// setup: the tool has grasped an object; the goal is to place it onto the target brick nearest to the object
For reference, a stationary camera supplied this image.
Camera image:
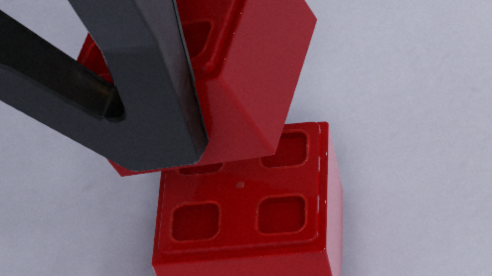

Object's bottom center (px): (219, 97)
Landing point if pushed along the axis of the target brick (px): (241, 176)
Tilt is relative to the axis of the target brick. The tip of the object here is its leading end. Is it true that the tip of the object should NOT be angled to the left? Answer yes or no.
no
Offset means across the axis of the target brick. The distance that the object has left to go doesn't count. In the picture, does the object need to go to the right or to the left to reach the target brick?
It needs to go to the left.
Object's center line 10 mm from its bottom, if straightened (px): (207, 56)
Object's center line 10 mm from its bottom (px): (191, 58)
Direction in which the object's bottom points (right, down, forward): [0.45, 0.63, 0.63]
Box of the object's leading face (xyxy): [119, 17, 318, 177]
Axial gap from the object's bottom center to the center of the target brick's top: 20.7 mm
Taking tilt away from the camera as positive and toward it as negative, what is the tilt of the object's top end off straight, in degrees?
+6°
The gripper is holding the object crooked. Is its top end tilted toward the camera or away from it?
away
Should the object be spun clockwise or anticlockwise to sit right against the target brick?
anticlockwise
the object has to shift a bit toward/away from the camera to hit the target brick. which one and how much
toward, 1.7 mm
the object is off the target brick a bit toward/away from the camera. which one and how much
away, 1.7 mm
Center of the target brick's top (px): (240, 184)
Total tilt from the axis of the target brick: 18°
